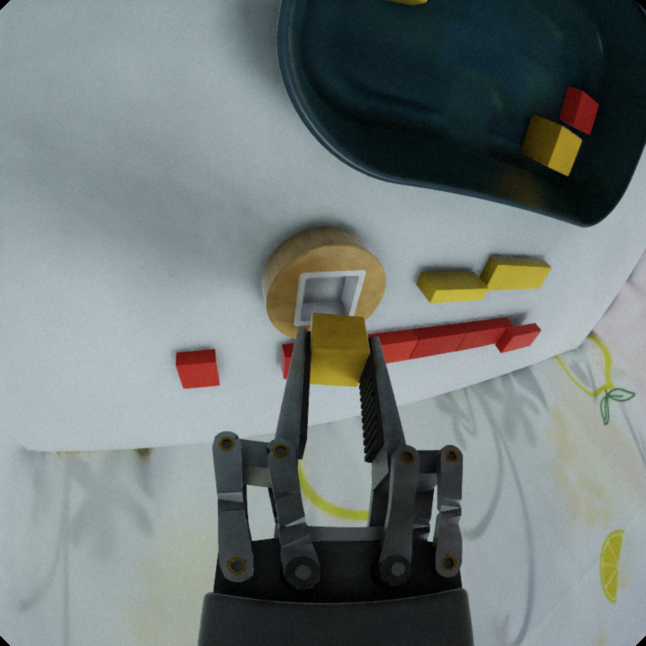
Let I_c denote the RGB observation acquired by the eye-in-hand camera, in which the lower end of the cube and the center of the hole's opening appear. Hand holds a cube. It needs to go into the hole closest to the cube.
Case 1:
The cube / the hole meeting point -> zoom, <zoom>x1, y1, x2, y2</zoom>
<zoom>250, 250, 420, 420</zoom>
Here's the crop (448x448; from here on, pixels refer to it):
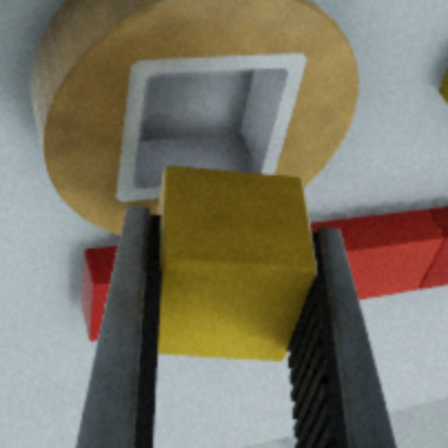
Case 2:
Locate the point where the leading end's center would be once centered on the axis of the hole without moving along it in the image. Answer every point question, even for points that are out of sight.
[231, 183]
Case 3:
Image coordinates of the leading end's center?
[223, 219]
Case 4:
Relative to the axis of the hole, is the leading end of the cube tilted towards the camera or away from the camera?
Away
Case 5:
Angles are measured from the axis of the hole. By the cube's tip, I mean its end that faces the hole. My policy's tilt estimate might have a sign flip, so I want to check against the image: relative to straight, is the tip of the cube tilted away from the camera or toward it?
The tip is tilted away from the camera.
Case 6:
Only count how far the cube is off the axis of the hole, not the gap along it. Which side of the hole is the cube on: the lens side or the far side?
the far side
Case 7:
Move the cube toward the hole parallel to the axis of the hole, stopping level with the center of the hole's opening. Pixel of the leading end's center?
[201, 166]
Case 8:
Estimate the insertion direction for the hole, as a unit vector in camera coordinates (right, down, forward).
[-0.27, -0.70, 0.66]
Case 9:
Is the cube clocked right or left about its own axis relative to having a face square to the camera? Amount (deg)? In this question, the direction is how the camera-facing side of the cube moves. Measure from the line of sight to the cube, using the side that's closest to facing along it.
Right, 11°
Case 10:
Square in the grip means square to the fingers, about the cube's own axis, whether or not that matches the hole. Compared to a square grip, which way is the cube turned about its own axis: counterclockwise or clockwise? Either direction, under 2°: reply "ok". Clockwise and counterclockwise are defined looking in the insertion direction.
ok
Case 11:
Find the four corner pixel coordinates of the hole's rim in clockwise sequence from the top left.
[146, 74], [289, 67], [260, 177], [132, 189]
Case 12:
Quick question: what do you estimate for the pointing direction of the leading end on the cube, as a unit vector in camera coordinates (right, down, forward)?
[-0.01, -0.68, 0.73]
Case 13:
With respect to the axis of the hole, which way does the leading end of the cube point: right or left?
Right
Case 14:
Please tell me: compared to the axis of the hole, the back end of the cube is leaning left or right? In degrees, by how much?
Left, 13°
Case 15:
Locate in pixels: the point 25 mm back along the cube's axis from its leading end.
[228, 309]
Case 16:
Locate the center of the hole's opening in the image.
[208, 130]
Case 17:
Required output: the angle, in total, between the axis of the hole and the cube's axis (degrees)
16°
